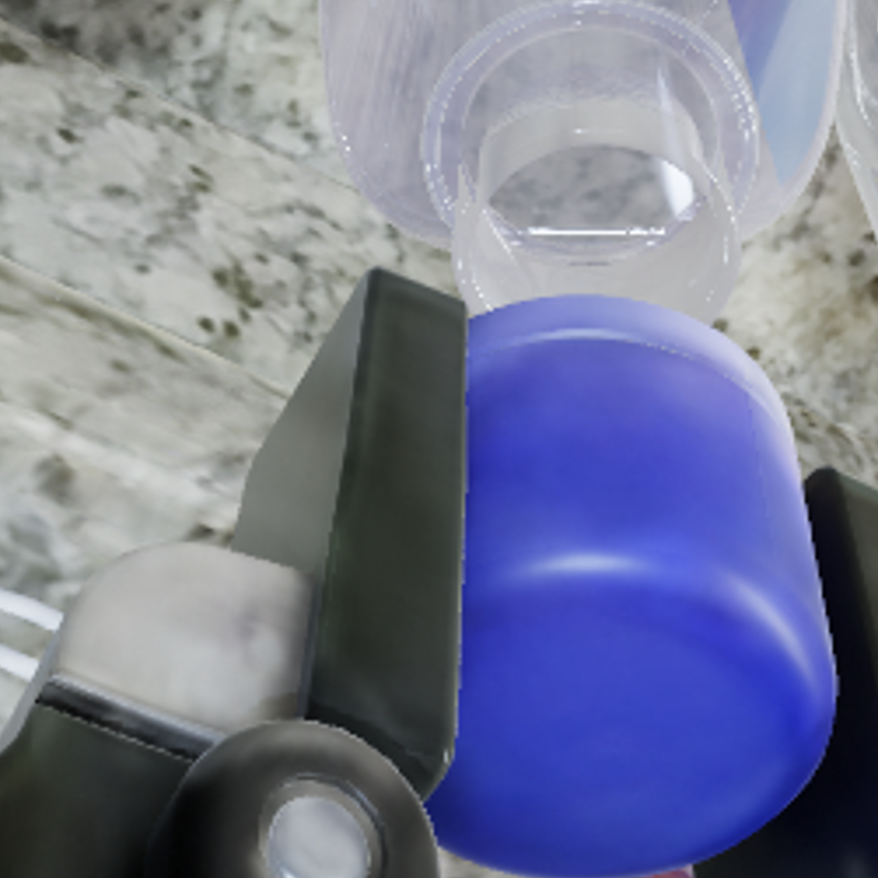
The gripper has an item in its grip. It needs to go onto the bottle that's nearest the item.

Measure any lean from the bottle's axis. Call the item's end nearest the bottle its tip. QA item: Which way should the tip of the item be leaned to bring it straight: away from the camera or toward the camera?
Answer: The tip should be leaned 4° away from the camera.

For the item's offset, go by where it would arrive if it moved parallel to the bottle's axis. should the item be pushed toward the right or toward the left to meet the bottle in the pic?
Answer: toward the right

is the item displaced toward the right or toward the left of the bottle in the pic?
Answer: toward the left

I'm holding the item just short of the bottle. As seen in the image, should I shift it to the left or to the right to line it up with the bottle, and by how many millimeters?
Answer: To the right, 2 mm
